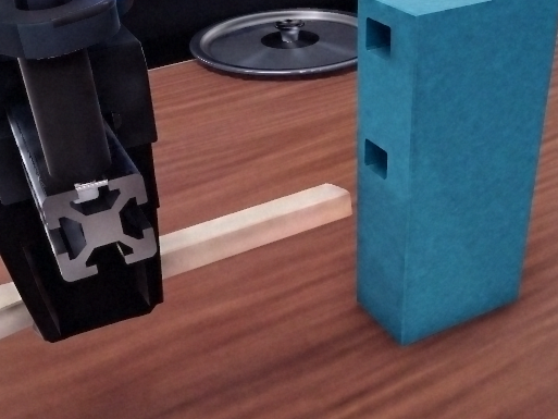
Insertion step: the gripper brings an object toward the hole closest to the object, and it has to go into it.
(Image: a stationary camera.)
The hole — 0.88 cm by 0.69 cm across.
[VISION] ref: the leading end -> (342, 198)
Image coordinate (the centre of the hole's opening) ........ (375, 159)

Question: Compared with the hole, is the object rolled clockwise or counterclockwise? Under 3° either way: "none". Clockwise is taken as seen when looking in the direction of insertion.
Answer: counterclockwise
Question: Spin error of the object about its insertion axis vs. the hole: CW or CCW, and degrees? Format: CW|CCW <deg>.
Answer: CCW 7
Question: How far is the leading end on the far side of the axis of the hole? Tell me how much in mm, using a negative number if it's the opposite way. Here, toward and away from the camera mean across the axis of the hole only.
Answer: 0.7
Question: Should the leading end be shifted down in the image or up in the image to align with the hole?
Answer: up
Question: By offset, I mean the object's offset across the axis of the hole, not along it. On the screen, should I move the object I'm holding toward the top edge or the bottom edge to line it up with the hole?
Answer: top
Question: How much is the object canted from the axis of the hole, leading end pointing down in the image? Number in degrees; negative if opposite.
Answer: -1
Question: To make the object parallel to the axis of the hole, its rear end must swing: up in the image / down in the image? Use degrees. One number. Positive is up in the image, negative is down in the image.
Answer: 1
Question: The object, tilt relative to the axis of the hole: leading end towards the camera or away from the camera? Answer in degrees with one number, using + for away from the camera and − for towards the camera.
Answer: 0
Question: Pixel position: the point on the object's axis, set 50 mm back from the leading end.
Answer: (113, 271)
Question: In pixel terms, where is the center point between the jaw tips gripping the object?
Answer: (88, 293)
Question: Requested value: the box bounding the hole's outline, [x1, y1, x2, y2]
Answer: [364, 138, 387, 178]
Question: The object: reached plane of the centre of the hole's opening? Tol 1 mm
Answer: no
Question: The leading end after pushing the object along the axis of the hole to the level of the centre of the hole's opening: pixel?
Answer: (382, 185)
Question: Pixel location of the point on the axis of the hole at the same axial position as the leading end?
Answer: (336, 170)
